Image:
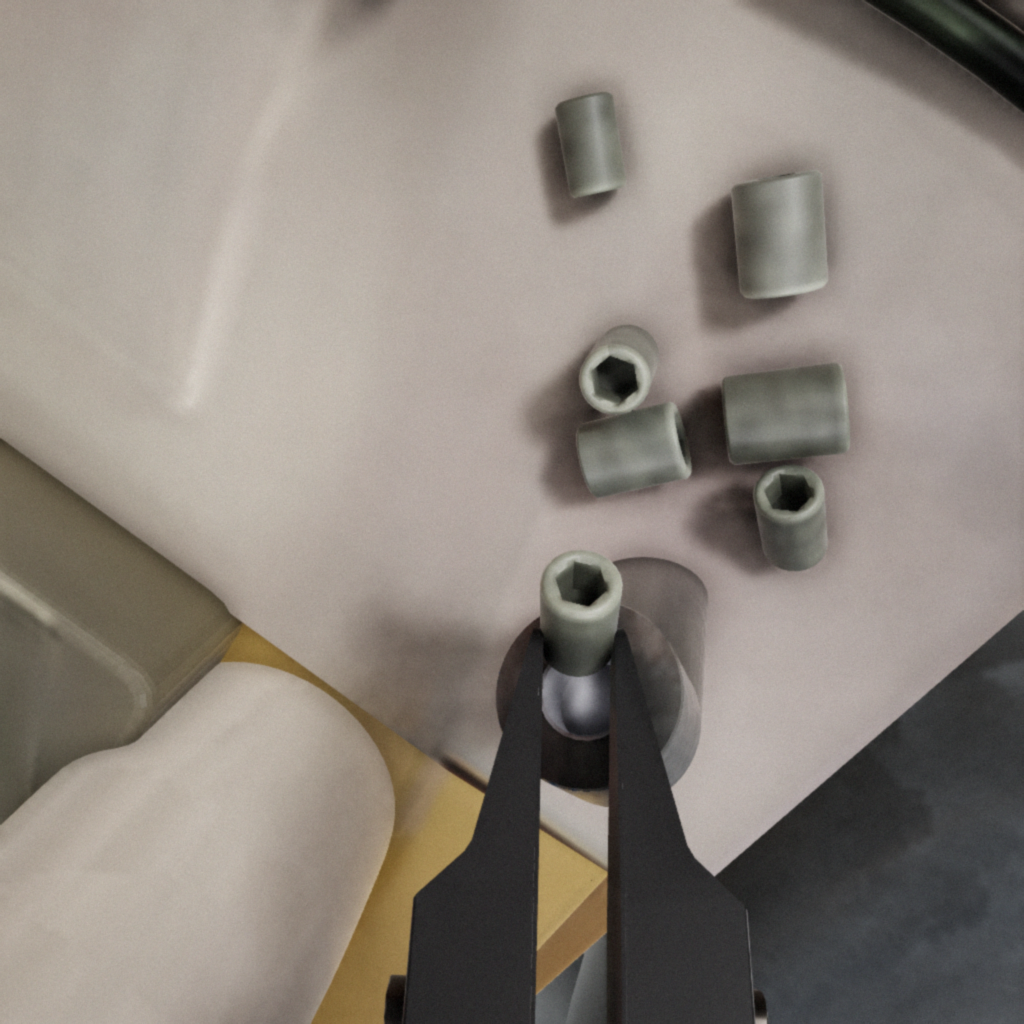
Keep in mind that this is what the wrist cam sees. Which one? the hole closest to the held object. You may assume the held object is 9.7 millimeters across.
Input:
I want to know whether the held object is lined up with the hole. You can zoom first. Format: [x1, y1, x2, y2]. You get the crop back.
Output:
[460, 570, 740, 850]
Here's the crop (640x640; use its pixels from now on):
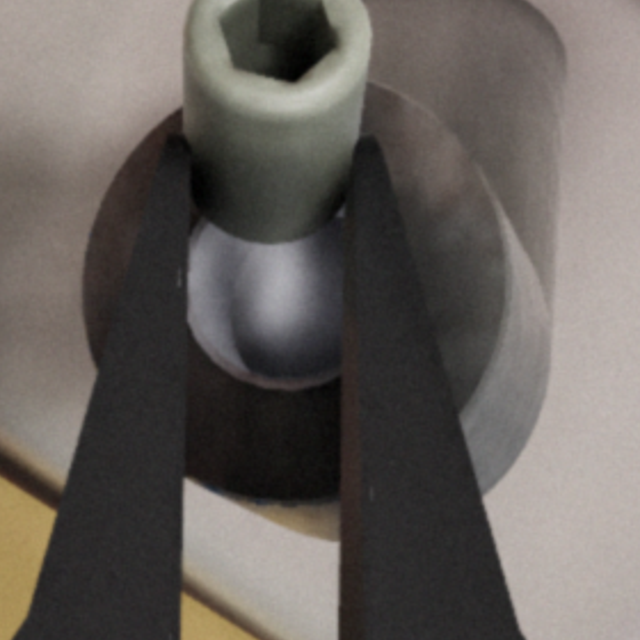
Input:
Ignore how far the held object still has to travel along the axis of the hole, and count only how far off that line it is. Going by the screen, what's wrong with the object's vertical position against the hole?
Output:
It's high
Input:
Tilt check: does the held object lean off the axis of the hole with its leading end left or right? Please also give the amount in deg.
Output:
15 degrees left
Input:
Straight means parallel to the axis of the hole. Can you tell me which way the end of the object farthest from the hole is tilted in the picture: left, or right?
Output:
Right
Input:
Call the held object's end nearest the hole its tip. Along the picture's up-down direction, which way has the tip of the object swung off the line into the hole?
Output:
Downward
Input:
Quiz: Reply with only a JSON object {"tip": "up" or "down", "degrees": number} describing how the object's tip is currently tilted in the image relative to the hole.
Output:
{"tip": "down", "degrees": 11}
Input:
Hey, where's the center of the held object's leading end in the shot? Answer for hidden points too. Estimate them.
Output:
(267, 172)
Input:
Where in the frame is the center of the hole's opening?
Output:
(288, 276)
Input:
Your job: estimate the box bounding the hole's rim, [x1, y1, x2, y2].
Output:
[189, 176, 389, 380]
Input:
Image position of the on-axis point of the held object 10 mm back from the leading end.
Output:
(273, 88)
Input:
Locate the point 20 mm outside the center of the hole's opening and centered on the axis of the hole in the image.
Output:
(203, 193)
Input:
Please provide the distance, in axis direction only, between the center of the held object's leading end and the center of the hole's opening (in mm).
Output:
6.6
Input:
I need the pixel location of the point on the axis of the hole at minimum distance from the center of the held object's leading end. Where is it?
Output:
(262, 251)
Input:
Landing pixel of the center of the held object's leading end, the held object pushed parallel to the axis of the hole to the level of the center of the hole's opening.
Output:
(292, 200)
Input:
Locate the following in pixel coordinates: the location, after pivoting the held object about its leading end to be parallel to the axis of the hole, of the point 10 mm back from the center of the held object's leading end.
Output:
(225, 124)
